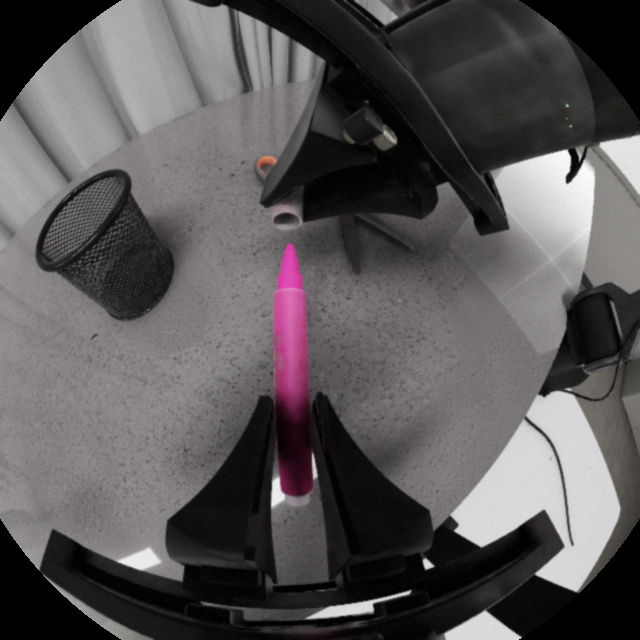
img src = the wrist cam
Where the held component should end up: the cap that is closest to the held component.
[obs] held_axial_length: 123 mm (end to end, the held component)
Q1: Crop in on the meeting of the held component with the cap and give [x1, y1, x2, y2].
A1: [210, 180, 340, 310]
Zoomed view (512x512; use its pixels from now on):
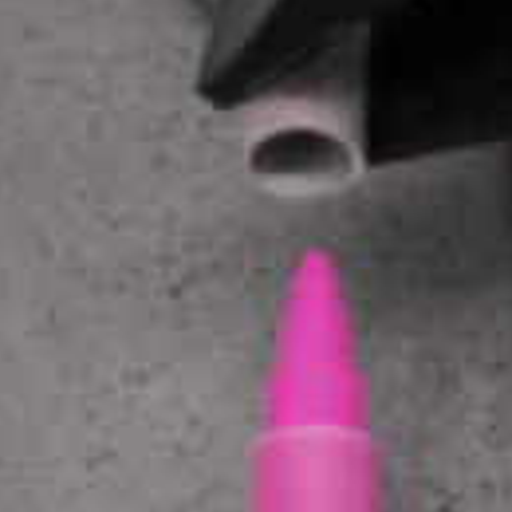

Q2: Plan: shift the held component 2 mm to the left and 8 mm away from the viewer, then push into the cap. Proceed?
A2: No. That move goes the wrong way. Tilt the held component's tail end 8° toward the viewer, pivoting on its leading end. Shift the held component 2 mm to the left and 8 mm toward the viewer. Then push it straight in.

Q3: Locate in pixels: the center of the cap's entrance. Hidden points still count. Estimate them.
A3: [301, 163]

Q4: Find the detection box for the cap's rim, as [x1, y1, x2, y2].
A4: [250, 129, 352, 195]

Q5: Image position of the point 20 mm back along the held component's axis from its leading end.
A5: [315, 402]

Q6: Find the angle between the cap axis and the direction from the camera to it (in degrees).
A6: 50

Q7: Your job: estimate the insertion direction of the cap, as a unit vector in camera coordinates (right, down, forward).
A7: [-0.03, -0.95, 0.32]

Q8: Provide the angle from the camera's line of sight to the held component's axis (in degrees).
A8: 63

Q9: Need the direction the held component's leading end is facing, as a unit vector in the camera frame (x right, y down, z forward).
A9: [-0.03, -0.98, 0.18]

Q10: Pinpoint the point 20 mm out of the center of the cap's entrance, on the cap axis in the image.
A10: [294, 300]

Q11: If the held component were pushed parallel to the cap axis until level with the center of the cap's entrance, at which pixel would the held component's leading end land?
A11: [317, 204]

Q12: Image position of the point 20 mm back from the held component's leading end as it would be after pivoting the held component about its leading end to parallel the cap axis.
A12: [311, 393]

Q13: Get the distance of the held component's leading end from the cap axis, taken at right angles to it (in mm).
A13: 8

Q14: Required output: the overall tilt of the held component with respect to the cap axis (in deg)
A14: 8
